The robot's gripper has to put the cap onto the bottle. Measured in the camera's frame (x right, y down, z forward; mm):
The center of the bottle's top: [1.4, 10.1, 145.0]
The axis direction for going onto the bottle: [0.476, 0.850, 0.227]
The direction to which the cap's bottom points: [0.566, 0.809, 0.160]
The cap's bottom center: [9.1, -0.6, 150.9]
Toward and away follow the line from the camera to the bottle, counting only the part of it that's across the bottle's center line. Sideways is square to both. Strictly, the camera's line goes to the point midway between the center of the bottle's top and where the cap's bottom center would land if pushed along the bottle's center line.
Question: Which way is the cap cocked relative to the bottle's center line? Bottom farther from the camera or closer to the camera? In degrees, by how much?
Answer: closer, 4 degrees

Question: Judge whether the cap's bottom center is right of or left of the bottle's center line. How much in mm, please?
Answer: right, 12 mm

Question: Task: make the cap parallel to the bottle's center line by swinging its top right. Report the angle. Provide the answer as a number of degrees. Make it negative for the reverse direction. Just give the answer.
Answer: 6

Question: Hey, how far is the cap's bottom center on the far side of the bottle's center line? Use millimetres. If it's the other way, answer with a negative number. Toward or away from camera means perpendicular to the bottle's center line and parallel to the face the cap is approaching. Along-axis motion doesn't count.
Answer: 7
